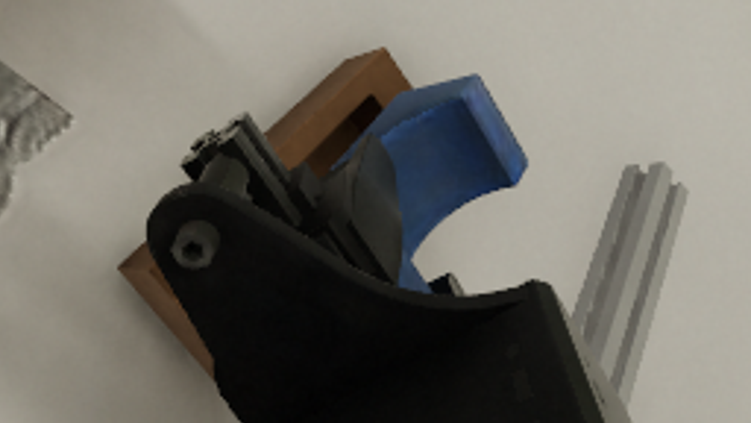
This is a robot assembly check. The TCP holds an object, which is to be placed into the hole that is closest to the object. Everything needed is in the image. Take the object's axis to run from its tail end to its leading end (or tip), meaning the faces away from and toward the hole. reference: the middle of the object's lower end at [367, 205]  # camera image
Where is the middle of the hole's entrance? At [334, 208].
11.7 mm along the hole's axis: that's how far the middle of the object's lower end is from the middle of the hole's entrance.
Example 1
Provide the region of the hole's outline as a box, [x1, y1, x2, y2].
[212, 92, 429, 344]
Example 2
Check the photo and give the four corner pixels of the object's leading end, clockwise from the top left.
[397, 91], [449, 174], [329, 343], [258, 246]
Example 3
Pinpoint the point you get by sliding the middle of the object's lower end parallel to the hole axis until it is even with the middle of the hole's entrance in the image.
[341, 207]
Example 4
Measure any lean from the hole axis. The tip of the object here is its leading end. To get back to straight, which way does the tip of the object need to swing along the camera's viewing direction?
Away from the camera
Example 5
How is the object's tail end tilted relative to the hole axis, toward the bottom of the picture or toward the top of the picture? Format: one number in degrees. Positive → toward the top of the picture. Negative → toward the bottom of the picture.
2
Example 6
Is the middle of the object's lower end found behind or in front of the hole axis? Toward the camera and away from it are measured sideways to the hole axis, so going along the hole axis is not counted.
behind
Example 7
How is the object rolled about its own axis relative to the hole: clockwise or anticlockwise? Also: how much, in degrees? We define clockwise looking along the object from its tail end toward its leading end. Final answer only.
1 degree clockwise
